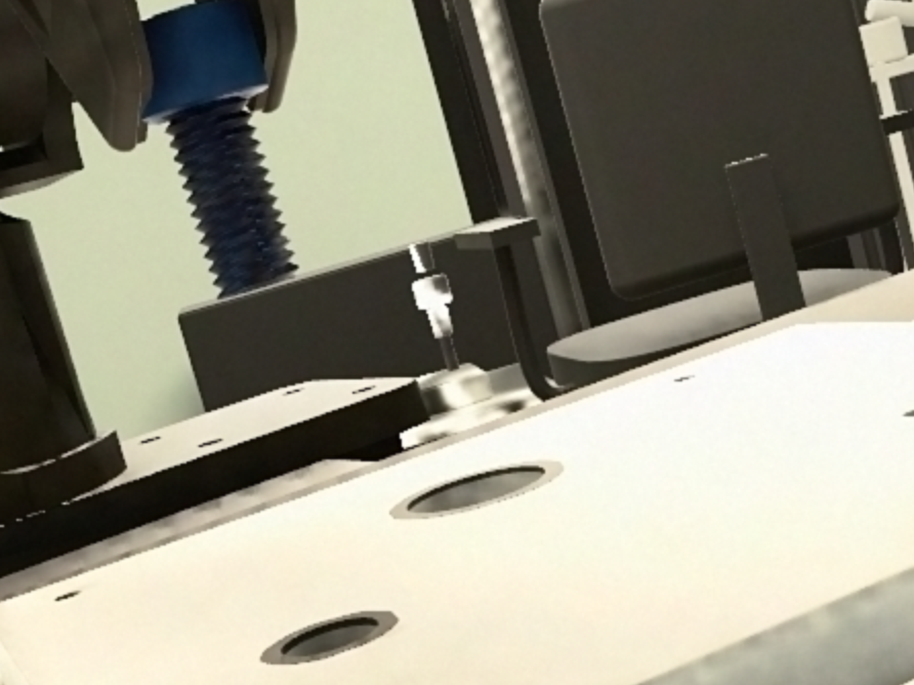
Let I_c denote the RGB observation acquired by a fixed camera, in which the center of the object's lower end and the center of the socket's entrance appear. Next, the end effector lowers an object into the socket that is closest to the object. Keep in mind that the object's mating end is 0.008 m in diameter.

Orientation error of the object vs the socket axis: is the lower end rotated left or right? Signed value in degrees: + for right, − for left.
0.9

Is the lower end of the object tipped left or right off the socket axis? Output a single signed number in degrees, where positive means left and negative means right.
-0.9

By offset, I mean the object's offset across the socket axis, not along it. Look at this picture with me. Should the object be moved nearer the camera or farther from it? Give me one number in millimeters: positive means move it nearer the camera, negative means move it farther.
+6.8 mm

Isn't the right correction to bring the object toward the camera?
Yes

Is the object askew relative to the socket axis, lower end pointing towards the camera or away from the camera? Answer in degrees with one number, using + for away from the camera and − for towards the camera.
-0.9

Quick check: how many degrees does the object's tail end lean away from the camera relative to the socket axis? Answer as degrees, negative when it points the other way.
0.9
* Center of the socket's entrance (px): (329, 636)
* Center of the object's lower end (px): (259, 287)
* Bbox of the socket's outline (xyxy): [281, 617, 378, 657]
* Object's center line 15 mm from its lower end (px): (210, 128)
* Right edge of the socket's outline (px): (378, 621)
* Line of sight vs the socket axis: 74.9°
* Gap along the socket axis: 31.6 mm
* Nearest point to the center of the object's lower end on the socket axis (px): (230, 299)
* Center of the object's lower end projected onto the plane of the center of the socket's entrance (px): (353, 609)
